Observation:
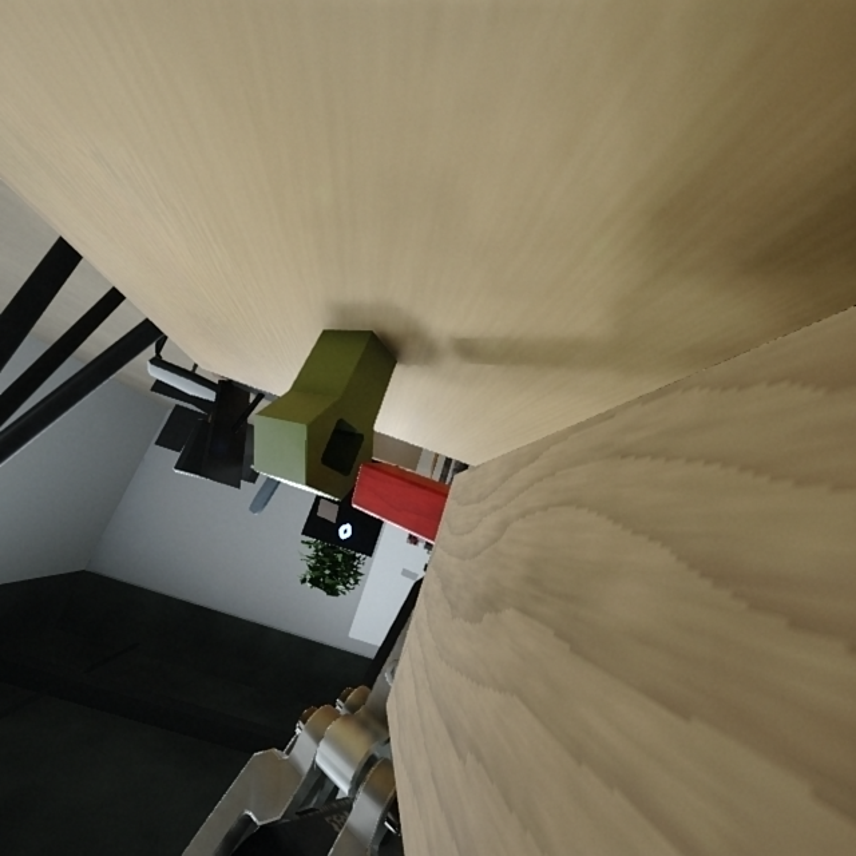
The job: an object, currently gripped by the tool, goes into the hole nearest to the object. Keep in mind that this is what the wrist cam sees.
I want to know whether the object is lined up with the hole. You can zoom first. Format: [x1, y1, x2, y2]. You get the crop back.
[300, 360, 520, 580]
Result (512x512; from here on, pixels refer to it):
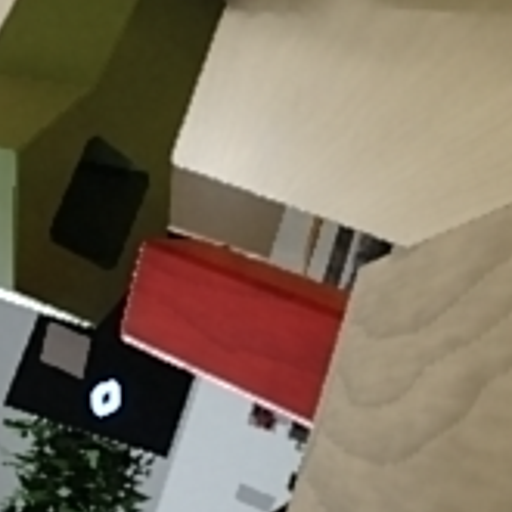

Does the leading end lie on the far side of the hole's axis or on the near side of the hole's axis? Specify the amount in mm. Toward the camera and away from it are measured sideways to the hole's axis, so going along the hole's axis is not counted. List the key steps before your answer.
Leading end at (160, 285), hole at (103, 205)
Gap along the axis ≈ 11.9 mm
Pushed straight in, it lands at (109, 271)
Its miss has a component of 24.2 px to the far side
Scale that way ≈ 3.54 px/mm
Offset = 24.2 / 3.54 = 6.8 mm
Answer: Far side, 6.8 mm

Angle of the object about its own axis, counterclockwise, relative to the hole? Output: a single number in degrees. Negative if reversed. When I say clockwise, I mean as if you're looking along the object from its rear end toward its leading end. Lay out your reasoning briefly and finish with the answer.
Across its leading end, its midline runs from (148, 333) to (172, 236)
Matched to the hole, that would run from (137, 331) to (181, 239)
So it's rolled about 19° counterclockwise
Answer: 19

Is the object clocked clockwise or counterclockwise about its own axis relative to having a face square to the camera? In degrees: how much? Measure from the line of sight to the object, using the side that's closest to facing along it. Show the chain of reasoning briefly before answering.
Across its leading end, its midline runs from (148, 333) to (172, 236)
Square to the camera, that would run from (139, 332) to (180, 238)
So it's rolled about 16° counterclockwise
Answer: Counterclockwise, 16 degrees

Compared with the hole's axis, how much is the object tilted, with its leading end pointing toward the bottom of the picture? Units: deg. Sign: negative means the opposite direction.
-5

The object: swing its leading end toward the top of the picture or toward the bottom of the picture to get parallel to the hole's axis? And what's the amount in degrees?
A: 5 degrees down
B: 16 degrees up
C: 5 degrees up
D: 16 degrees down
A

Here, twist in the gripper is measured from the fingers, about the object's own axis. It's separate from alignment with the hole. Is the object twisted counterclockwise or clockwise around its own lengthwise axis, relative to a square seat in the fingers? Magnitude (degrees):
Counterclockwise, 32 degrees
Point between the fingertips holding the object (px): (485, 366)
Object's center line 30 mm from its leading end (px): (298, 341)
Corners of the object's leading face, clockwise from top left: (138, 235), (202, 237), (179, 329), (113, 337)
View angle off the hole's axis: 50 degrees
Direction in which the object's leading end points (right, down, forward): [-0.83, -0.23, 0.51]
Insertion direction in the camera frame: [-0.87, -0.15, 0.47]
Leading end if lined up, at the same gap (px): (154, 216)
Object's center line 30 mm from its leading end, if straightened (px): (305, 325)
